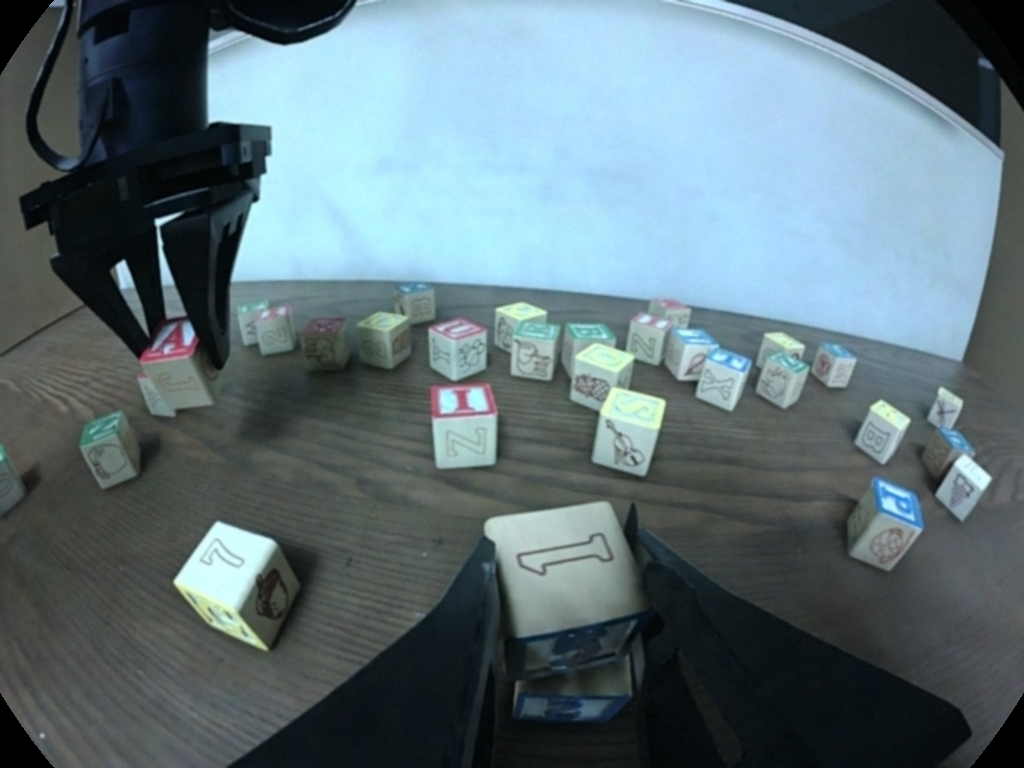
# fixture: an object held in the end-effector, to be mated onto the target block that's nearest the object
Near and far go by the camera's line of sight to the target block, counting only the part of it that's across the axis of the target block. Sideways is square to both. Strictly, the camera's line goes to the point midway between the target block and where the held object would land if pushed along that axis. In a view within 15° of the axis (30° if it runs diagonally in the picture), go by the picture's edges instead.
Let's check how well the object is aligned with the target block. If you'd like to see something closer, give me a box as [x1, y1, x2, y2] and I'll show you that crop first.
[400, 468, 700, 768]
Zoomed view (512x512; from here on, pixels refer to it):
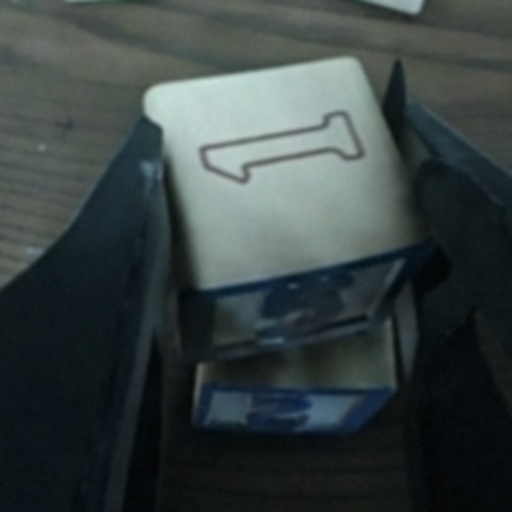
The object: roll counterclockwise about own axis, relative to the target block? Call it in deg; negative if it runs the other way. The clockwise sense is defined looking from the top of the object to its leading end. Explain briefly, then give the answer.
Across its leading end, its midline runs from (167, 277) to (356, 242)
Matched to the target block, that would run from (167, 255) to (360, 263)
So it's rolled about 15° counterclockwise
Final answer: +15
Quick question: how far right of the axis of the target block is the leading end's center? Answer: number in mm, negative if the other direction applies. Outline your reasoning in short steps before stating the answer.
Leading end at (264, 261), target block at (302, 302)
Gap along the axis ≈ 6.4 mm
Pushed straight on, it lands at (259, 279)
Its miss has a component of 48.6 px left
Scale that way ≈ 6.25 px/mm
Offset = 48.6 / 6.25 = 7.8 mm
Final answer: -7.8
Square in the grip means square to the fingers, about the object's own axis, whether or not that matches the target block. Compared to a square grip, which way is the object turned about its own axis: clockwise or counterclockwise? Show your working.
Across its leading end, its midline runs from (167, 277) to (356, 242)
Square in the fingers, that would run from (166, 262) to (359, 256)
So it's rolled about 10° counterclockwise
Final answer: Counterclockwise
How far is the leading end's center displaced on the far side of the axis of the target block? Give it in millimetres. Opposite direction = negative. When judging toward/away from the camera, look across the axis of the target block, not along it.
+1.9
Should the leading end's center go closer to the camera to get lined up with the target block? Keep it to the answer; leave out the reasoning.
Yes
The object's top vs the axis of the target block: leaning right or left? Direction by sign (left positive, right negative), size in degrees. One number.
+1
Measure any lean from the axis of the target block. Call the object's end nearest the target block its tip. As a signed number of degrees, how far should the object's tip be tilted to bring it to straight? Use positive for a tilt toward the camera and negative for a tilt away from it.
+4°
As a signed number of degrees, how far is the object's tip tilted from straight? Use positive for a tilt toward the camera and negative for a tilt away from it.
-4°
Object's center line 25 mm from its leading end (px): (279, 181)
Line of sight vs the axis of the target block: 26 degrees
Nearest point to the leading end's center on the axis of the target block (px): (309, 285)
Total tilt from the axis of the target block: 4 degrees
